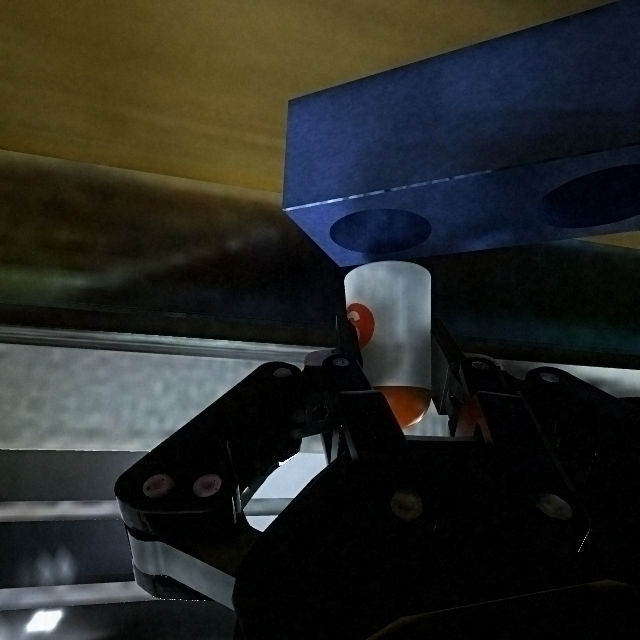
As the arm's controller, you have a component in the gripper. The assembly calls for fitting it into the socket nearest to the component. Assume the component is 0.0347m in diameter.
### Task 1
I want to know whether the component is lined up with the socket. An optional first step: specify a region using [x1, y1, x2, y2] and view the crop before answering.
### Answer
[230, 170, 510, 450]
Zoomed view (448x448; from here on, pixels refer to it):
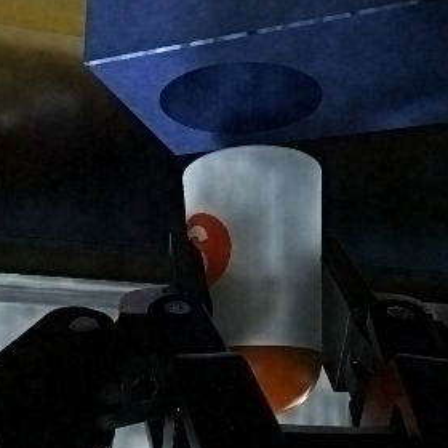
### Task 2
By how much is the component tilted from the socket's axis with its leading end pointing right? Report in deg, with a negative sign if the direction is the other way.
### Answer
-1
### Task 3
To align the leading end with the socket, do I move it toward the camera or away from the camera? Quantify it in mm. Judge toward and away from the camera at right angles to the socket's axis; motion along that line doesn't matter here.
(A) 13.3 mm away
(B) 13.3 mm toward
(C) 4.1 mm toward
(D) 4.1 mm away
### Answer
B
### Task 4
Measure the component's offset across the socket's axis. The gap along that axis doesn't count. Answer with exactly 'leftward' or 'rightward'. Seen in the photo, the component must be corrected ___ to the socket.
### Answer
leftward
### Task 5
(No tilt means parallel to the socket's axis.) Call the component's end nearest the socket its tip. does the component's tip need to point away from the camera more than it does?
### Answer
no
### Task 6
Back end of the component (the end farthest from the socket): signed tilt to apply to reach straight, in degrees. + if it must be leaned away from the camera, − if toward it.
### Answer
4°
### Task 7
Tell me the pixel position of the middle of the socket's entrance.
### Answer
(239, 102)
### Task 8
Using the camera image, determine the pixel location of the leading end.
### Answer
(251, 174)
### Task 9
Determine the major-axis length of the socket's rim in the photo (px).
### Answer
163 px
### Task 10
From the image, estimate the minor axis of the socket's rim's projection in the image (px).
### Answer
72 px
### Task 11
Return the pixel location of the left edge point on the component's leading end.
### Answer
(183, 177)
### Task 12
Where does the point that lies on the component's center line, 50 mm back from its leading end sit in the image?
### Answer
(258, 372)
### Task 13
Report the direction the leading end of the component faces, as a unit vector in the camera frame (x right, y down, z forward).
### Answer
[0.02, -0.95, 0.31]
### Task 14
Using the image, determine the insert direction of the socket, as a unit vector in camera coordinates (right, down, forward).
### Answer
[0.03, -0.97, 0.24]
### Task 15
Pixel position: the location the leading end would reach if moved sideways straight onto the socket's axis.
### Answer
(239, 155)
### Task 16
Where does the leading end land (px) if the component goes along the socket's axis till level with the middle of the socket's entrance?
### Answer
(250, 124)
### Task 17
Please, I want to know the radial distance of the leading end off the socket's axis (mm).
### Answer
13.6 mm
